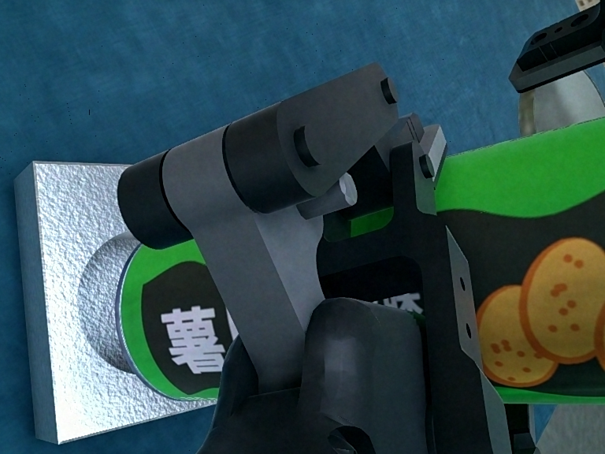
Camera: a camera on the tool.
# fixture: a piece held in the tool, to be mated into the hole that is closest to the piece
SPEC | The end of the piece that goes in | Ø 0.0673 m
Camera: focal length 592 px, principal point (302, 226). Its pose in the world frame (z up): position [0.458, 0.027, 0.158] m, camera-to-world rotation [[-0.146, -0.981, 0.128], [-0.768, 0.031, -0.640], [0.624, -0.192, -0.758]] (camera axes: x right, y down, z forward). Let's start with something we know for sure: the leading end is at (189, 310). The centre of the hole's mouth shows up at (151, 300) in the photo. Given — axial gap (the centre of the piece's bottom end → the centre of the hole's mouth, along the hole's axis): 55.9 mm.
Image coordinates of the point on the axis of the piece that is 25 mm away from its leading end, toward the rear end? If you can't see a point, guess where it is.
(235, 304)
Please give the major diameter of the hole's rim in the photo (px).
147
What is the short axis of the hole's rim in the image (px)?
137
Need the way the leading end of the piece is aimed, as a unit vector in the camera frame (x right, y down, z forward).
[-0.79, 0.17, 0.59]
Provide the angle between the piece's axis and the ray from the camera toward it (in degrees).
42
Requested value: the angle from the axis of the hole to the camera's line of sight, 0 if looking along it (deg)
25
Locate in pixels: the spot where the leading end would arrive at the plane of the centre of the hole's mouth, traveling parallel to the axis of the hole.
(130, 321)
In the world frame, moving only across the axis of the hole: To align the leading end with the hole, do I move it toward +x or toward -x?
+x
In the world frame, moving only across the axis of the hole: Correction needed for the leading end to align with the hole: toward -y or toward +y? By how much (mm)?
11 mm -y
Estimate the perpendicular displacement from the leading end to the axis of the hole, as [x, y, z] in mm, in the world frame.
[8.3, -11.0, 0.0]
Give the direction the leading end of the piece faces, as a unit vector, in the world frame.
[0.03, 0.23, -0.97]
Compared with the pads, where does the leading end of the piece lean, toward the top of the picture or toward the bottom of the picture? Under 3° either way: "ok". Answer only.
ok
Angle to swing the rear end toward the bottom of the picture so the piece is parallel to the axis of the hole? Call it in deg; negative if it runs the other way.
-3
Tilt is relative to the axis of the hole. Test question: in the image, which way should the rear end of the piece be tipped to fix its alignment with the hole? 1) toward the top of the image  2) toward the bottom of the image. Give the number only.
1
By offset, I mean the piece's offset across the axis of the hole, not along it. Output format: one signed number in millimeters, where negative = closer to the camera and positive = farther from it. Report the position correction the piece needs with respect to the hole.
12
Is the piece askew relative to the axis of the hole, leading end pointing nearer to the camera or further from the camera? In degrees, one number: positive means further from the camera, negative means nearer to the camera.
-13
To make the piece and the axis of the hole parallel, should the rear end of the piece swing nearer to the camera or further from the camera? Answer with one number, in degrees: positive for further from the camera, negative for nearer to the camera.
-13
